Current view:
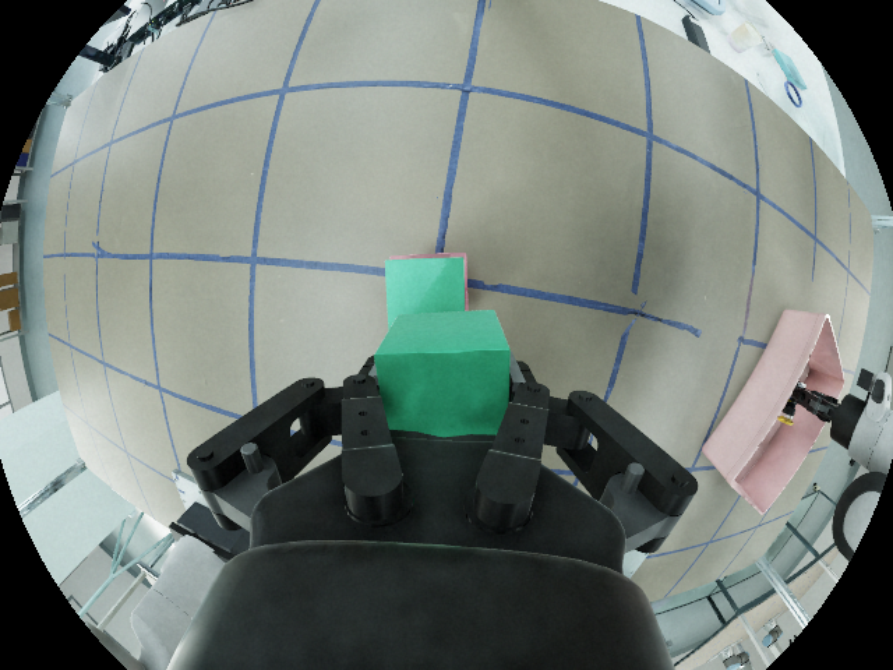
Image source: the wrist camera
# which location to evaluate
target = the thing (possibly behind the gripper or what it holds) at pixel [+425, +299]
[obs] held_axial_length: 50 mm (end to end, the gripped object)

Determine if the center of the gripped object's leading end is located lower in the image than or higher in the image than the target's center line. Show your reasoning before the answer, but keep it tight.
Leading end at (448, 354), target at (425, 299)
Gap along the axis ≈ 30.8 mm
Pushed straight on, it lands at (449, 340)
Its miss has a component of 40.7 px toward the bottom of the picture
Scale that way ≈ 1.62 px/mm
Offset = 40.7 / 1.62 = 25.1 mm
Answer: lower
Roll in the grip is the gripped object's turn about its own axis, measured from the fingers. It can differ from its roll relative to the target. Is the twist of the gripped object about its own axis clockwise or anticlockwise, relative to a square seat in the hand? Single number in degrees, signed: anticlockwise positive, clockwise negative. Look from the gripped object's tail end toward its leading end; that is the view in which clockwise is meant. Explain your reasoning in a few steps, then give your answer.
Across its leading end, its midline runs from (402, 356) to (495, 352)
Square in the fingers, that would run from (402, 352) to (495, 357)
So it's rolled about 6° anticlockwise
Answer: +6
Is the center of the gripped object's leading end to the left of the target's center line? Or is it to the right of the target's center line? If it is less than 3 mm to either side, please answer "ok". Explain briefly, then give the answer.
Leading end at (448, 354), target at (425, 299)
Gap along the axis ≈ 30.8 mm
Pushed straight on, it lands at (449, 340)
Its miss has a component of 24.7 px to the right
Scale that way ≈ 1.64 px/mm
Offset = 24.7 / 1.64 = 15.1 mm
Answer: right
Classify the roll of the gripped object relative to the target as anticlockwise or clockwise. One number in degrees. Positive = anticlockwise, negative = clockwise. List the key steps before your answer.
Across its leading end, its midline runs from (402, 356) to (495, 352)
Matched to the target, that would run from (402, 355) to (495, 354)
So it's rolled about 2° anticlockwise
Answer: +2
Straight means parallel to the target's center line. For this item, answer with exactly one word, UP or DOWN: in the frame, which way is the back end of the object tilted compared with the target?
DOWN
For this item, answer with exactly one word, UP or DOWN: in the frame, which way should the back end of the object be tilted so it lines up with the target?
UP
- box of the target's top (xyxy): [384, 256, 465, 340]
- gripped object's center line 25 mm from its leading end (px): (447, 377)
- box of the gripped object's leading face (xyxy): [397, 309, 495, 395]
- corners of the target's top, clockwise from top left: (384, 259), (464, 256), (465, 339), (388, 340)
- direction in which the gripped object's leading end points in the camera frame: [0.03, -0.35, 0.94]
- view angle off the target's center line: 9°
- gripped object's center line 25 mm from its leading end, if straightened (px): (446, 371)
